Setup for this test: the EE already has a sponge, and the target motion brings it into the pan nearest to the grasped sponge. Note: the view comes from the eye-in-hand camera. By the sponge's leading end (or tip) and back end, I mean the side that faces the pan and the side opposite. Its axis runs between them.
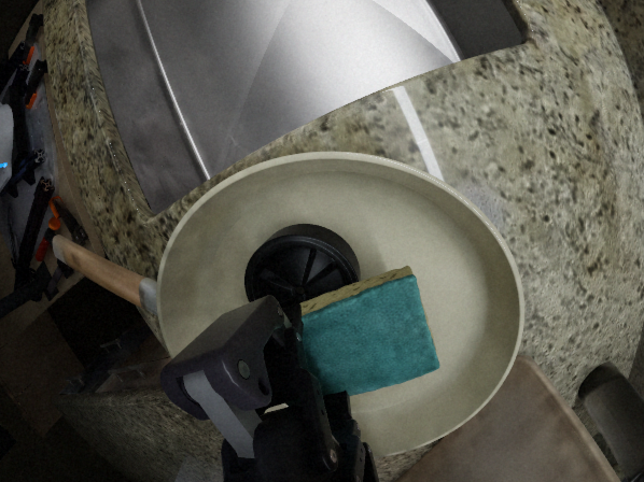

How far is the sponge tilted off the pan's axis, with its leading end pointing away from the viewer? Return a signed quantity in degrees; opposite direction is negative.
0
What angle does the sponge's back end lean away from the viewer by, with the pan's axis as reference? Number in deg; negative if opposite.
0
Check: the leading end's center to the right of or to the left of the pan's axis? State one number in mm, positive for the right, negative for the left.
3.2
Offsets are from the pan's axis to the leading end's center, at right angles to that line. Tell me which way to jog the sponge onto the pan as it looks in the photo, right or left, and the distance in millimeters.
Left, 3.2 millimeters
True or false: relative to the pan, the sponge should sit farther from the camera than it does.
True
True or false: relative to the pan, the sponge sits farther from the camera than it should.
False
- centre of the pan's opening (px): (330, 366)
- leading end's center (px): (339, 339)
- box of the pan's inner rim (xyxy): [159, 159, 518, 458]
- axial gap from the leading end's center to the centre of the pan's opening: 2.4 mm
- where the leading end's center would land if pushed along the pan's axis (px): (339, 337)
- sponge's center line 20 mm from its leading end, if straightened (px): (336, 359)
